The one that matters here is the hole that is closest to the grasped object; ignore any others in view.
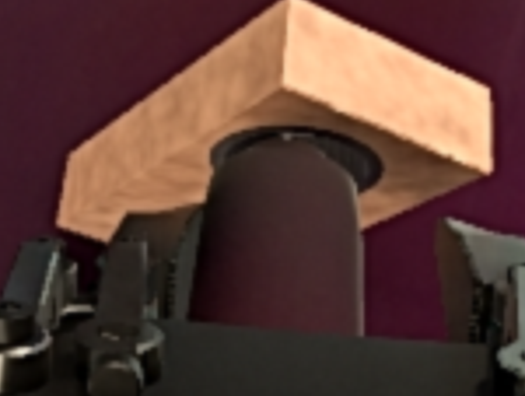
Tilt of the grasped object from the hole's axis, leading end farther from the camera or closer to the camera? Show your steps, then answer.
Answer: If it were straight, the grasped object would be seen about 64° from end-on
It's seen about 51° from end-on
Its back end leans 64 - 51 = 13° closer to the camera, so its leading end points farther from the camera
Answer: farther
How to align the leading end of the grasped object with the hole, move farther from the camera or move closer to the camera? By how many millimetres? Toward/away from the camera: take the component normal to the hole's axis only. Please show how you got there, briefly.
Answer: Leading end at (285, 161), hole at (296, 166)
Gap along the axis ≈ 6.6 mm
Pushed straight in, it lands at (288, 134)
Its miss has a component of 30.8 px closer to the camera
Scale that way ≈ 1.94 px/mm
Offset = 30.8 / 1.94 = 15.9 mm
Answer: farther, 15.9 mm
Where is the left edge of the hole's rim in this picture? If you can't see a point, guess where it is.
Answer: (223, 160)
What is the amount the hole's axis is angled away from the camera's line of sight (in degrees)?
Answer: 64°
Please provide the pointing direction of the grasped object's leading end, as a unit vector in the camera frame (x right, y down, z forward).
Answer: [0.08, -0.72, 0.69]
